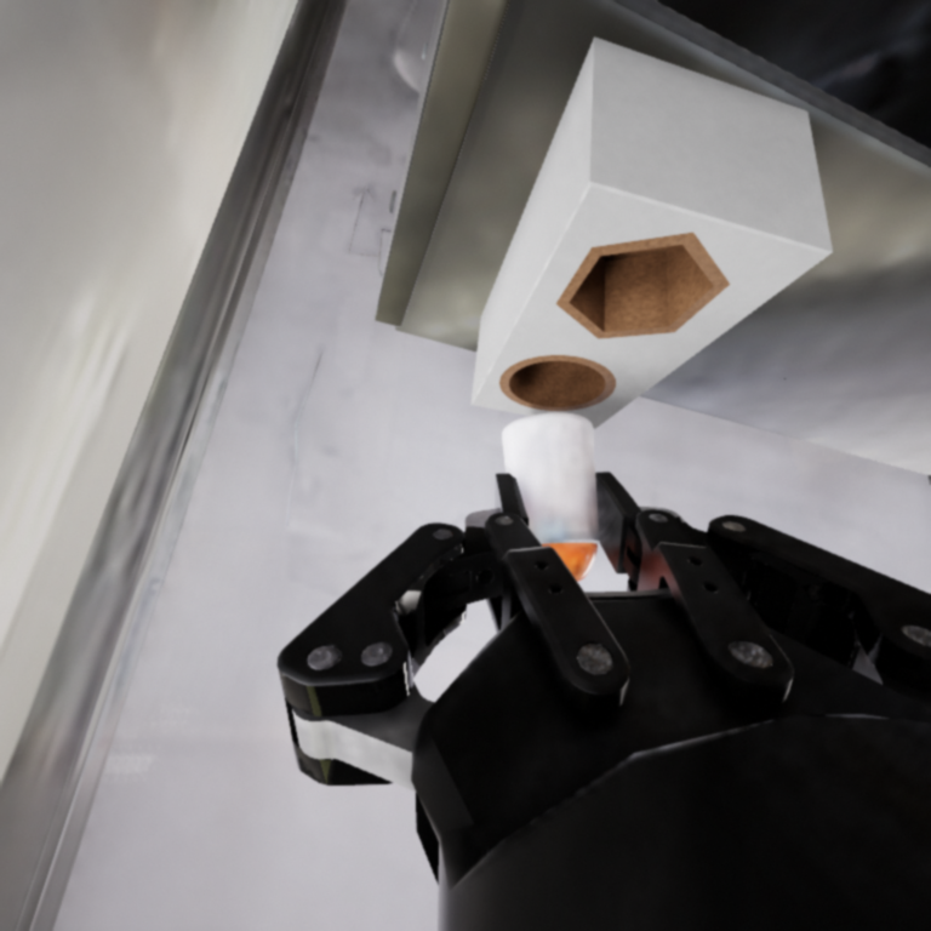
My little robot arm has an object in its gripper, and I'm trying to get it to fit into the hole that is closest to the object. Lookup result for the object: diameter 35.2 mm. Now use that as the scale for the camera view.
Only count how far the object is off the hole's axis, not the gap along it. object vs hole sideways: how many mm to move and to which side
3 mm, right
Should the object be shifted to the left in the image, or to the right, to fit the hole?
It should be shifted to the right.
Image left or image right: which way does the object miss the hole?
Image left
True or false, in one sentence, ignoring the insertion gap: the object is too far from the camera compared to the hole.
True, it is too far from the camera.
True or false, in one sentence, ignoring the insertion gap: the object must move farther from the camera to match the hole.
False, it must not move farther from the camera.
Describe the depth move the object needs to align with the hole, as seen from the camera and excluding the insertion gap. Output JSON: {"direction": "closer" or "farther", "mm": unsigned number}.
{"direction": "closer", "mm": 8}
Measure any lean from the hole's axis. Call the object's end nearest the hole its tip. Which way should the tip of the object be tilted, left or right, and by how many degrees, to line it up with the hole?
Right, 7 degrees
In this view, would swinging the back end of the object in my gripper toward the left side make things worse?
No
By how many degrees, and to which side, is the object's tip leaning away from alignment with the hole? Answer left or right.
7 degrees, left
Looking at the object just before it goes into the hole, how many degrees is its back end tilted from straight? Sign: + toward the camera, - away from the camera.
-5°
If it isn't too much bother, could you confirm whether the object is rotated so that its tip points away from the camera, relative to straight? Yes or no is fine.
No
